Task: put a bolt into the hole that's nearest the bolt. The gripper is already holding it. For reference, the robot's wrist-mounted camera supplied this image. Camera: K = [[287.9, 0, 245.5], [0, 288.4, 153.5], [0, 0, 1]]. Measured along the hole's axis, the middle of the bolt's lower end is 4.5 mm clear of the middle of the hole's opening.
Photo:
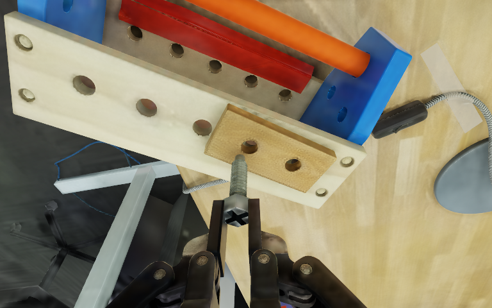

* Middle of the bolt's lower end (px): (239, 157)
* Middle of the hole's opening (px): (249, 147)
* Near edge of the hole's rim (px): (249, 140)
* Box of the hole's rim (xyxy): [240, 140, 258, 154]
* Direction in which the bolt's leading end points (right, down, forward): [0.02, -0.67, 0.74]
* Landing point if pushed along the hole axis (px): (240, 153)

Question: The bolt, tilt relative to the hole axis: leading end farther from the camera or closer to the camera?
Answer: Closer

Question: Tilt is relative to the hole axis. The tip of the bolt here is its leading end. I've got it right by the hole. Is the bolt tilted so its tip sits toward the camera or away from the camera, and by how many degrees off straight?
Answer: Tip toward the camera, 3°

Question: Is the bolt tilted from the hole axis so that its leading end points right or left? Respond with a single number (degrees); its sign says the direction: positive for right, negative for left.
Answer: 0

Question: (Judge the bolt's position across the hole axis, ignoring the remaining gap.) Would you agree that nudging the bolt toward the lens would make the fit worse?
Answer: No
